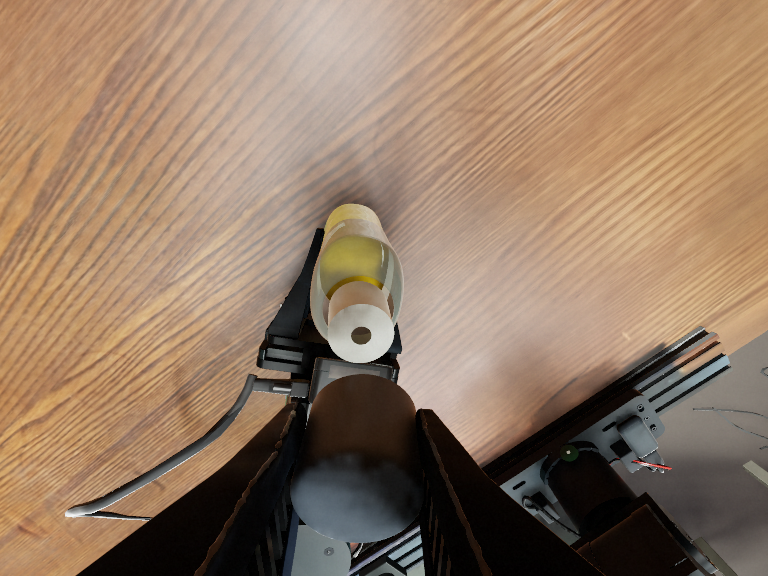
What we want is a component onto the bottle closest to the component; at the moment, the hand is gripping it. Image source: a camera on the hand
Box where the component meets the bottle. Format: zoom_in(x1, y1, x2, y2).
zoom_in(240, 200, 550, 510)
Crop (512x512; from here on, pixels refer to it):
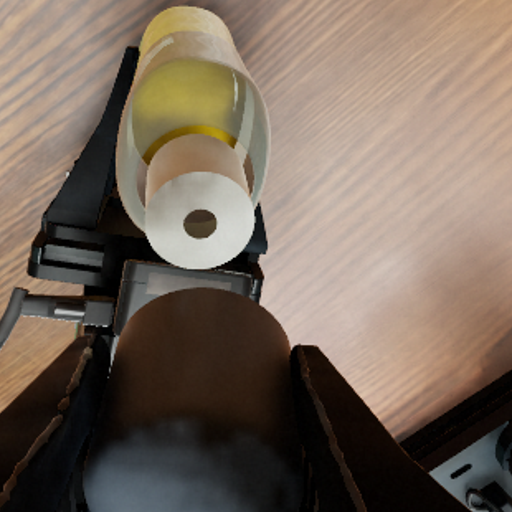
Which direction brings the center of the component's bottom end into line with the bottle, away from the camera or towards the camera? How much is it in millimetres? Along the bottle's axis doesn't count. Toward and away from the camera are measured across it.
9.0 mm towards
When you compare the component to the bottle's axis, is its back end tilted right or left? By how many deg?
6° left
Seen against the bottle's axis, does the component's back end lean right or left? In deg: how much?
6° left
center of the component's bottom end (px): [204, 361]
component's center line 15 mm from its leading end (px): [198, 430]
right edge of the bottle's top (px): [255, 218]
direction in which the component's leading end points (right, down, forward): [0.00, -0.36, 0.93]
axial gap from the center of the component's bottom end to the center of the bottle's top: 35.1 mm
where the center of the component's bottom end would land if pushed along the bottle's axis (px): [196, 257]
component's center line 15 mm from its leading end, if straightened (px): [209, 429]
